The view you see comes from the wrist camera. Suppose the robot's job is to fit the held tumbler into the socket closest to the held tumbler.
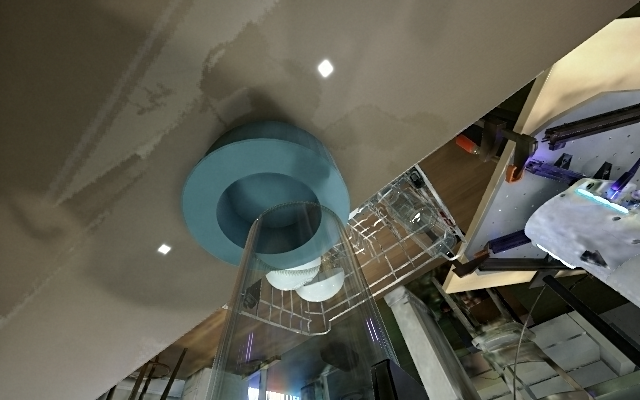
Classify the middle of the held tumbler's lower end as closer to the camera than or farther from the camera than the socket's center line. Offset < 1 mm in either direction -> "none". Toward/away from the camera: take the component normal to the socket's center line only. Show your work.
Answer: Leading end at (298, 240), socket at (271, 218)
Gap along the axis ≈ 14.1 mm
Pushed straight in, it lands at (297, 226)
Its miss has a component of 8.5 px farther from the camera
Scale that way ≈ 1.07 px/mm
Offset = 8.5 / 1.07 = 7.9 mm
Final answer: Farther
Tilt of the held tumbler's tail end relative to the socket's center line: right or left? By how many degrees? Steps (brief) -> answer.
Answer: Leading end at (298, 240)
50 mm back along its center line: (302, 310)
If it were straight, that would be at (303, 310)
The difference has a component of 0.3 px left
At about 2.01 px/mm, that's 0.3 / 2.01 = 0.1 mm
Its tail end leans asin(0.1 / 50) = 0° that way
Final answer: 0°
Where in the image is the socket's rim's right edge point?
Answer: (321, 217)
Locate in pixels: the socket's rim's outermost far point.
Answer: (272, 254)
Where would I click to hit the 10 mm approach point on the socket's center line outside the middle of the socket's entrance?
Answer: (270, 227)
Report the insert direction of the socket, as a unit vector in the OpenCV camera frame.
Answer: [-0.13, -0.55, 0.82]
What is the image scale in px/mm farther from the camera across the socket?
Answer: 1.1
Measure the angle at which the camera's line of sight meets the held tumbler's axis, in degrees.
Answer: 44°
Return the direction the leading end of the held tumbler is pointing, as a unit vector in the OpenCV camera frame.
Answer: [-0.13, -0.55, 0.83]
